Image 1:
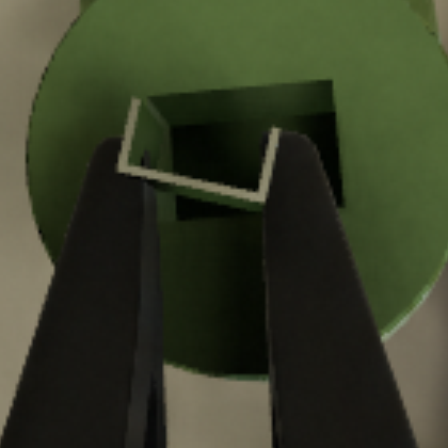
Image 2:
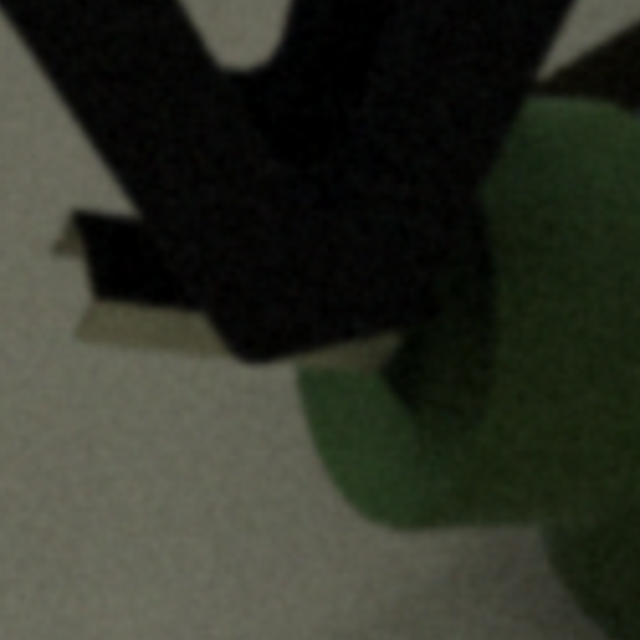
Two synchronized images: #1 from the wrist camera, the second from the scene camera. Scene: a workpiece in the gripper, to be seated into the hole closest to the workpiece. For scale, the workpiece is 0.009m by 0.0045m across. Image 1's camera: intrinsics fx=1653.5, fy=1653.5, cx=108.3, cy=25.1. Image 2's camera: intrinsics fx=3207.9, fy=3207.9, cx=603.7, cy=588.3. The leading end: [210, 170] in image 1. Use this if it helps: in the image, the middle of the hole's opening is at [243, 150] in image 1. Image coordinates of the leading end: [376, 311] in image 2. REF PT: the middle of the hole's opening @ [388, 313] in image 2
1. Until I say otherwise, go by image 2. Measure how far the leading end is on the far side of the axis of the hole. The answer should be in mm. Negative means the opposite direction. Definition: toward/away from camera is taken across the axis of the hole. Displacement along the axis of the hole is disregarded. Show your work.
Leading end at [376, 311], hole at [388, 313]
Gap along the axis ≈ 2.6 mm
Pushed straight in, it lands at [406, 311]
Its miss has a component of 18.2 px to the near side
Scale that way ≈ 6.2 px/mm
Offset = 18.2 / 6.2 = 2.9 mm
Final answer: -2.9
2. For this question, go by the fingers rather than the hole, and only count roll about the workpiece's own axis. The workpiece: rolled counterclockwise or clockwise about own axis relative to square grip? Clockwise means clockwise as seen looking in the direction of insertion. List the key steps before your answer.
Across its leading end, its midline runs from [364, 330] to [388, 291]
Square in the fingers, that would run from [366, 335] to [386, 287]
So it's rolled about 14° clockwise
Final answer: Clockwise
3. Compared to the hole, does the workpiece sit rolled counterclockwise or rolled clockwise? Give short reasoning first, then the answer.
Across its leading end, its midline runs from [364, 330] to [388, 291]
Matched to the hole, that would run from [367, 336] to [386, 286]
So it's rolled about 17° clockwise
Final answer: Clockwise
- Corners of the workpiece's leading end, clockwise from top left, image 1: [158, 128], [276, 153], [264, 213], [145, 187]
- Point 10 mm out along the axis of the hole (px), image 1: [232, 130]
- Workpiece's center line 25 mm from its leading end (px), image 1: [198, 149]
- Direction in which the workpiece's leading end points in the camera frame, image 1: [0.09, 0.14, 0.99]
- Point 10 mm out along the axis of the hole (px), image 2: [273, 313]
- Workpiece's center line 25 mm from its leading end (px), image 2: [73, 275]
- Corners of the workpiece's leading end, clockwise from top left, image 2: [374, 248], [403, 335], [379, 374], [350, 287]
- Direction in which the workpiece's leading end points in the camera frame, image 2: [0.84, 0.06, 0.53]
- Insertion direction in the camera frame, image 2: [0.84, -0.05, 0.53]
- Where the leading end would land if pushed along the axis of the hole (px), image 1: [214, 175]
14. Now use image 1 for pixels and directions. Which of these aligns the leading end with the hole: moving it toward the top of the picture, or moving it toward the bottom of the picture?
Up
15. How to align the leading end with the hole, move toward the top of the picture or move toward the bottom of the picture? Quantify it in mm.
Up, 1.8 mm
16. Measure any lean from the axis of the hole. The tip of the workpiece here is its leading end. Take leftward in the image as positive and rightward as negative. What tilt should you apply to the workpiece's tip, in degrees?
-4°
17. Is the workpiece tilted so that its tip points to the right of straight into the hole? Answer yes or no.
no
